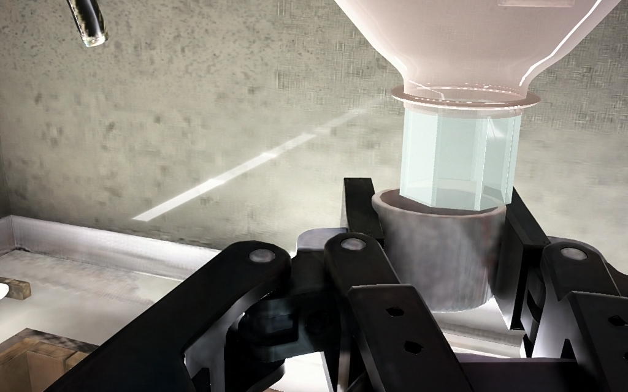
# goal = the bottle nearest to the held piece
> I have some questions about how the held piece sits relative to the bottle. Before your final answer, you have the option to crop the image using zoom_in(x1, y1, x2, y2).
zoom_in(310, 120, 540, 350)
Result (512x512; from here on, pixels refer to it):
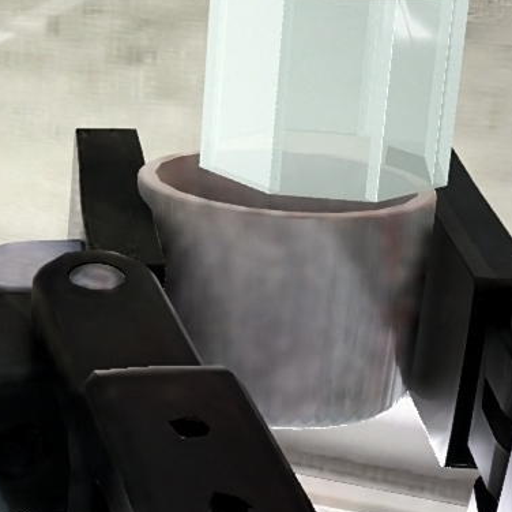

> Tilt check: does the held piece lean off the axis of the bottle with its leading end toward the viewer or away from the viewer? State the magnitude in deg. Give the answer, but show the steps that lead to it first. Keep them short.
Leading end at (285, 177)
20 mm back along its center line: (269, 349)
If it were straight, that would be at (271, 345)
The difference has a component of 4.9 px toward the viewer
At about 3.65 px/mm, that's 4.9 / 3.65 = 1.3 mm
Its rear end leans asin(1.3 / 20) = 4° that way, so its leading end points away from the viewer
So: 4° away

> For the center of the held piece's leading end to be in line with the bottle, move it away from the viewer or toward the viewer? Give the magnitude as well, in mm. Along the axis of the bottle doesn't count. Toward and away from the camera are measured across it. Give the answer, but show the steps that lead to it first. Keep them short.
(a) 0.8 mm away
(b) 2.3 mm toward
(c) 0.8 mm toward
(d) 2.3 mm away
Leading end at (285, 177), bottle at (319, 161)
Gap along the axis ≈ 2.8 mm
Pushed straight on, it lands at (287, 152)
Its miss has a component of 6.1 px away from the viewer
Scale that way ≈ 2.63 px/mm
Offset = 6.1 / 2.63 = 2.3 mm
So: b

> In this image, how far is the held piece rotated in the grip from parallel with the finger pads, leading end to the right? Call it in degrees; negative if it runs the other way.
0

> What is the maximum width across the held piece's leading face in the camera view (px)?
299

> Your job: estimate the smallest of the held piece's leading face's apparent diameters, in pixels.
68

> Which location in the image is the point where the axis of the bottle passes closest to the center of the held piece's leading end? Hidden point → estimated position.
(317, 186)

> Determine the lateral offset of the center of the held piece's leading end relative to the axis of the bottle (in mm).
4.2
